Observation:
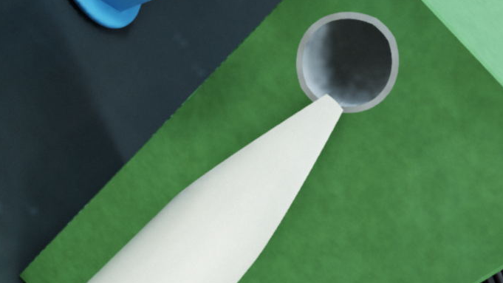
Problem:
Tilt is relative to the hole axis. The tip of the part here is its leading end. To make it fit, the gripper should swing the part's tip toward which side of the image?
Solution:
Left

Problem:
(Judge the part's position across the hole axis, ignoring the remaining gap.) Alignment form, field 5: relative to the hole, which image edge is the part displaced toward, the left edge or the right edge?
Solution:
Left edge

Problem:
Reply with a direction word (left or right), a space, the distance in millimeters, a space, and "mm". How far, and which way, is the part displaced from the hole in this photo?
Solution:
left 0.8 mm

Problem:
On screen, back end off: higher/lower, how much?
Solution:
Lower, 5°

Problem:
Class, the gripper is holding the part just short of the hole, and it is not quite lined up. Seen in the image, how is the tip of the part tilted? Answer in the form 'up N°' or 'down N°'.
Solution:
up 5°

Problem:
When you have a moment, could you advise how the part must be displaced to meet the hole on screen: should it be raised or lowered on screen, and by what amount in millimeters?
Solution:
Raised, 5.5 mm
